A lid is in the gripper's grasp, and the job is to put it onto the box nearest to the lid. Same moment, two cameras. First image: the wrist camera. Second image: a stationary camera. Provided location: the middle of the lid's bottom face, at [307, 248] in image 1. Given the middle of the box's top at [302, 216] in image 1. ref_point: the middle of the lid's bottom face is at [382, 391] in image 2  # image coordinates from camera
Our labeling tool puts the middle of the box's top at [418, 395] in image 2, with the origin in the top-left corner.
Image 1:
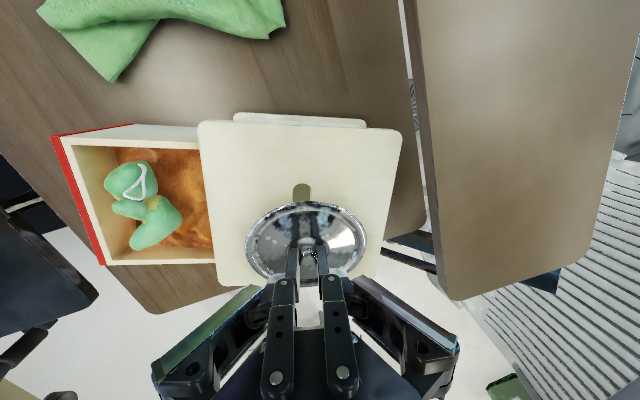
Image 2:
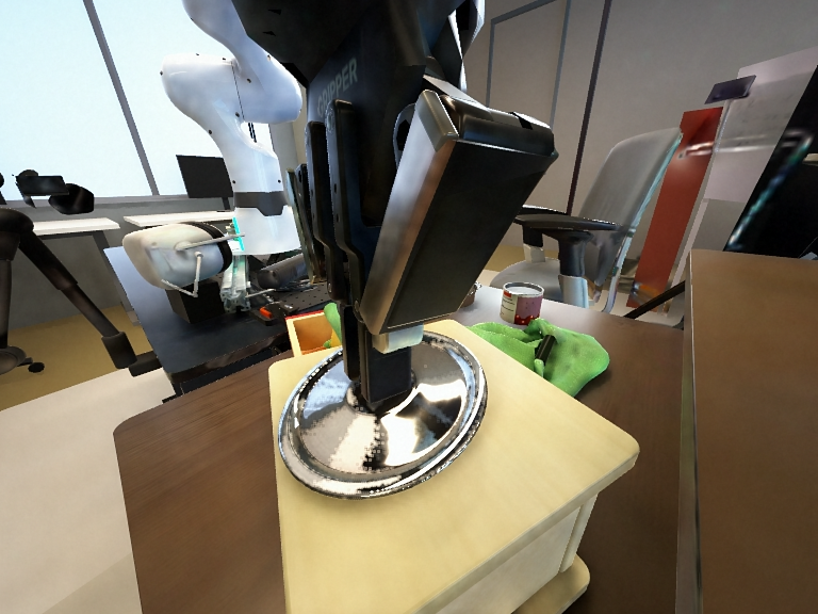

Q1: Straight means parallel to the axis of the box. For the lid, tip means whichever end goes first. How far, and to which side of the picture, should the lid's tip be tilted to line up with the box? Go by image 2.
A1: 10.6° to the left
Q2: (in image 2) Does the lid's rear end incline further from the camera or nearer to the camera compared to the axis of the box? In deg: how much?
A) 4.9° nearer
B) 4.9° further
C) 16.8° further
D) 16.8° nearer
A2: A
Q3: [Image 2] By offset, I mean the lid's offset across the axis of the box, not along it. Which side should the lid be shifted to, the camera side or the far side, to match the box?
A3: The far side, 12.7 mm.
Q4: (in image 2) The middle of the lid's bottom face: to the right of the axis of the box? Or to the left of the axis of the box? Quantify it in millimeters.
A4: 18.6 mm left
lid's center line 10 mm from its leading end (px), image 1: [307, 258]
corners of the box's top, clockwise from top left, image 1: [193, 119], [405, 130], [375, 282], [218, 287]
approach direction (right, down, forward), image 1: [-0.11, -0.40, 0.91]
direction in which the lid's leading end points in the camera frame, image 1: [-0.10, -0.58, 0.81]
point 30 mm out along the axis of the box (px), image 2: [418, 349]
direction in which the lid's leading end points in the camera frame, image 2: [0.20, 0.86, 0.47]
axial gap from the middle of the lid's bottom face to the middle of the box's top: 14.5 mm
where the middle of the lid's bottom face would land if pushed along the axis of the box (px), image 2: [384, 414]
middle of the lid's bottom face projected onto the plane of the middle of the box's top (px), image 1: [306, 239]
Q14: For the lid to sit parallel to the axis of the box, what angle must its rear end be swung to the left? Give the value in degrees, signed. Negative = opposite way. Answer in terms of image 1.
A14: -1.3
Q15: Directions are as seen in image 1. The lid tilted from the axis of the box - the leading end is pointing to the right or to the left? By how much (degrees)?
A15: 1.3° right
